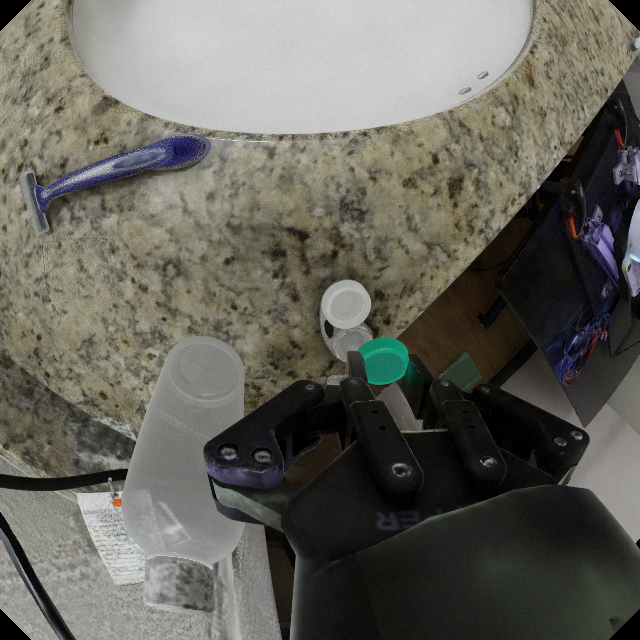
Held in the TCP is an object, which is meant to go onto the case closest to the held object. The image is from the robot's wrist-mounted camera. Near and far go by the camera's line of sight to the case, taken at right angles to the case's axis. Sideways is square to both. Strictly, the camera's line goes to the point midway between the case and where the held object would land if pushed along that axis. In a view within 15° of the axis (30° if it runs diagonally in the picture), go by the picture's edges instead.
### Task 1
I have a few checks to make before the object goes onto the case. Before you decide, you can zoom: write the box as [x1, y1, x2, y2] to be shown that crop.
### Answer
[300, 240, 470, 410]
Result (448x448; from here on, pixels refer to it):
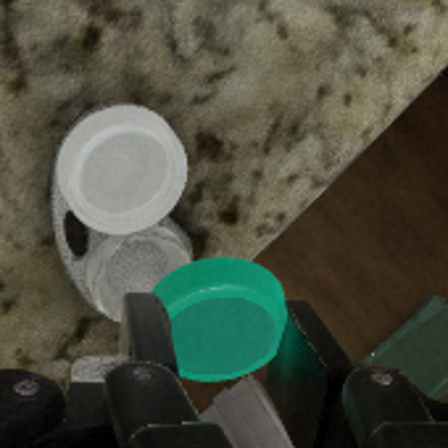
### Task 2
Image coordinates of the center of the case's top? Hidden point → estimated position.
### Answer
(143, 280)
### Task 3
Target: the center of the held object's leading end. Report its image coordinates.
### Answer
(214, 309)
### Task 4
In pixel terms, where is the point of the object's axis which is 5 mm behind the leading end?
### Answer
(217, 325)
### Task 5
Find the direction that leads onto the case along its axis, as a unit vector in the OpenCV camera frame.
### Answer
[-0.21, -0.47, 0.86]
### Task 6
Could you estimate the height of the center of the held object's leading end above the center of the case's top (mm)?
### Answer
34.3
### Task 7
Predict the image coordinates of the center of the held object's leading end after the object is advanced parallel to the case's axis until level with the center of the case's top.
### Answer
(164, 232)
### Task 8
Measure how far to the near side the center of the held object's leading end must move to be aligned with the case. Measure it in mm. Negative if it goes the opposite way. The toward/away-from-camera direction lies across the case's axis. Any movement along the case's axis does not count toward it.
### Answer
-9.6
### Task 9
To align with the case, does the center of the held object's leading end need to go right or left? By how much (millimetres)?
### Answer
11.0 mm left
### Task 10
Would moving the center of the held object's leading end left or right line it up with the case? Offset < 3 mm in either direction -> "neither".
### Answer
left
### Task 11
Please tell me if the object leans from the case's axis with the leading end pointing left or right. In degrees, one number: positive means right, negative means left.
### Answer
17
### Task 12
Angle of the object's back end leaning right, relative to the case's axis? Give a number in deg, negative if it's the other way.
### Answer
-17
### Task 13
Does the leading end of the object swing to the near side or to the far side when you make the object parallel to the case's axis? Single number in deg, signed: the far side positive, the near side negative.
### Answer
1
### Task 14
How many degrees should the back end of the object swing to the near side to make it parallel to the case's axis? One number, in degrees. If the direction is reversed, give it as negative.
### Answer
1
